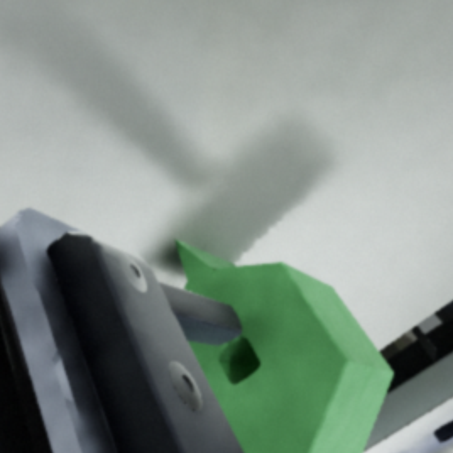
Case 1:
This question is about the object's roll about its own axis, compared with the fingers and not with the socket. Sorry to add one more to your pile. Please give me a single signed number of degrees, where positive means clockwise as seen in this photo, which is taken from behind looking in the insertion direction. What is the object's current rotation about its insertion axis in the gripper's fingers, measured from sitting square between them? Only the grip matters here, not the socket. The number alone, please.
6.8

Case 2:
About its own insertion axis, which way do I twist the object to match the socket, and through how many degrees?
Counterclockwise, through 6.5 degrees.

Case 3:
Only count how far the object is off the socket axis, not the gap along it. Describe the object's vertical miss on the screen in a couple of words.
Too far up

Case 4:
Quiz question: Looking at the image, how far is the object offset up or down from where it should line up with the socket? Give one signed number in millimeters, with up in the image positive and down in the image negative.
+7.5 mm

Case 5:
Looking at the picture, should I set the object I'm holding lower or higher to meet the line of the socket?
lower

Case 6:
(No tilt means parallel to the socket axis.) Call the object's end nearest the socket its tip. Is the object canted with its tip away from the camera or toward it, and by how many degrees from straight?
Tip away from the camera, 7.3°

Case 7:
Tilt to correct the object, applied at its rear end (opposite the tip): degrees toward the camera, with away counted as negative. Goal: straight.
-7.3°

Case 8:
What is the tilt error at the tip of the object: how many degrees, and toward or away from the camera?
7.3° away from the camera

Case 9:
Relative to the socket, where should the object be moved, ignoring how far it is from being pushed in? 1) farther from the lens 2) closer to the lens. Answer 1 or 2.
2

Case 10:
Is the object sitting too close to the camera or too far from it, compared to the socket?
Too far

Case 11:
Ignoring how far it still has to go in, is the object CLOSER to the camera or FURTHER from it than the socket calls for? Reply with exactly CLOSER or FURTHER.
FURTHER
